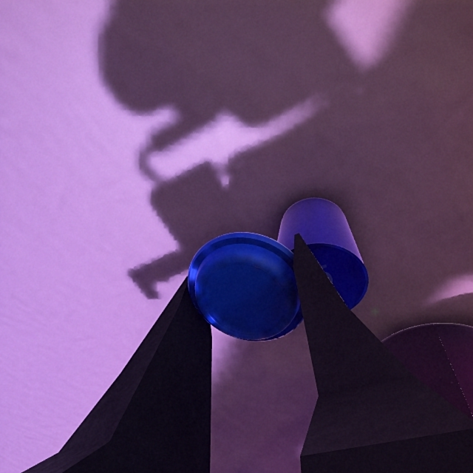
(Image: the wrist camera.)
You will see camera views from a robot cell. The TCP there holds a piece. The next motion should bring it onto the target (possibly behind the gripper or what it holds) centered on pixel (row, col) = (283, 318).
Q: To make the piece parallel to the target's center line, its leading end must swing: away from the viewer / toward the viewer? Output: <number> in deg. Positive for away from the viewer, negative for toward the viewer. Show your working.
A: Leading end at (248, 287)
10 mm back along its center line: (241, 305)
If it were straight, that would be at (245, 309)
The difference has a component of 3.4 px toward the viewer
At about 2.59 px/mm, that's 3.4 / 2.59 = 1.3 mm
Its rear end leans asin(1.3 / 10) = 7° that way, so its leading end points away from the viewer
So: -7
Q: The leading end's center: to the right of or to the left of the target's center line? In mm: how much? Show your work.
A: Leading end at (248, 287), target at (318, 283)
Gap along the axis ≈ 6.1 mm
Pushed straight on, it lands at (250, 274)
Its miss has a component of 67.8 px to the left
Scale that way ≈ 3.18 px/mm
Offset = 67.8 / 3.18 = 21.3 mm
So: left, 21.3 mm
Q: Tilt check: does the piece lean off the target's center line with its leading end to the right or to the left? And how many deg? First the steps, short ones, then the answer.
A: Leading end at (248, 287)
10 mm back along its center line: (241, 305)
If it were straight, that would be at (245, 309)
The difference has a component of 4.4 px to the left
At about 3.49 px/mm, that's 4.4 / 3.49 = 1.3 mm
Its rear end leans asin(1.3 / 10) = 7° that way, so its leading end points to the right
So: right, 7 deg
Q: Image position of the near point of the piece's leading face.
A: (248, 230)
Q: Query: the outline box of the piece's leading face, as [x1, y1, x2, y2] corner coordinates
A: [189, 230, 311, 336]
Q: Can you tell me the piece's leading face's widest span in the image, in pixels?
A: 125 px
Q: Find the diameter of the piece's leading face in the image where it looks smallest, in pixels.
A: 102 px
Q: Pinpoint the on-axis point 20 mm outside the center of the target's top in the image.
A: (321, 330)
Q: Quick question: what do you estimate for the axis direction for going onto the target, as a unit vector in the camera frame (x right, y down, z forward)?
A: [0.11, -0.55, 0.83]
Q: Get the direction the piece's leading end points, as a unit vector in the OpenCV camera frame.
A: [0.24, -0.43, 0.87]
